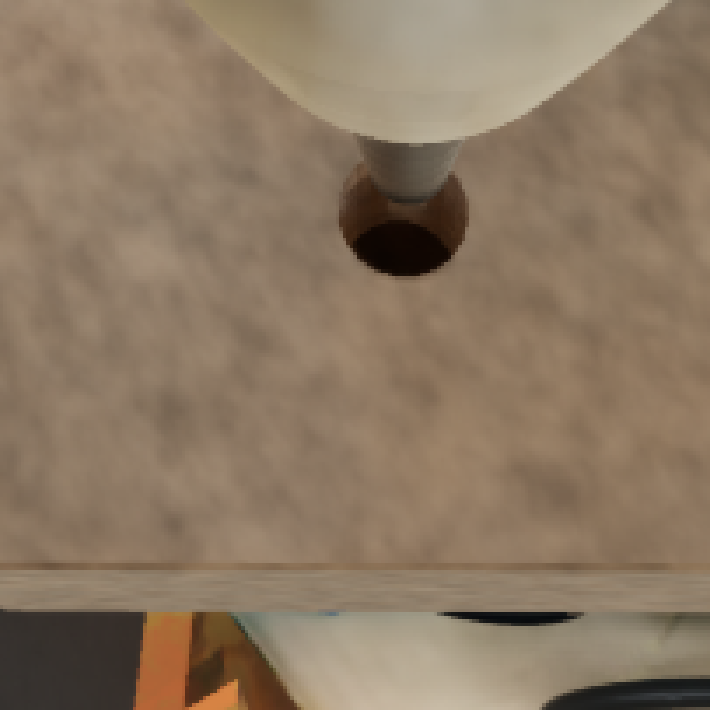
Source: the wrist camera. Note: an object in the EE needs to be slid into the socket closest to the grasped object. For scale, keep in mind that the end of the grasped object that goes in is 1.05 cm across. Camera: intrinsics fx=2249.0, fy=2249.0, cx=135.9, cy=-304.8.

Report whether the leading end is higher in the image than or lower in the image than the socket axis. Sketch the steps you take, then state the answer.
Leading end at [408, 163], socket at [402, 211]
Gap along the axis ≈ 26.5 mm
Pushed straight in, it lands at [403, 236]
Its miss has a component of 25.0 px down in the image
Scale that way ≈ 11.42 px/mm
Offset = 25.0 / 11.42 = 2.2 mm
=> Lower
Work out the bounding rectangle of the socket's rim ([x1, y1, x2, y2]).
[338, 147, 468, 277]
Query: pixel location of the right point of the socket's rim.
[468, 210]
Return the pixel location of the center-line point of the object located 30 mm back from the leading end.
[411, 55]
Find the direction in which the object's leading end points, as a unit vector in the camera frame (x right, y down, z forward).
[0.10, 0.42, 0.90]
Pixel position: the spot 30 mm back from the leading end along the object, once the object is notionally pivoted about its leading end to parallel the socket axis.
[414, 52]
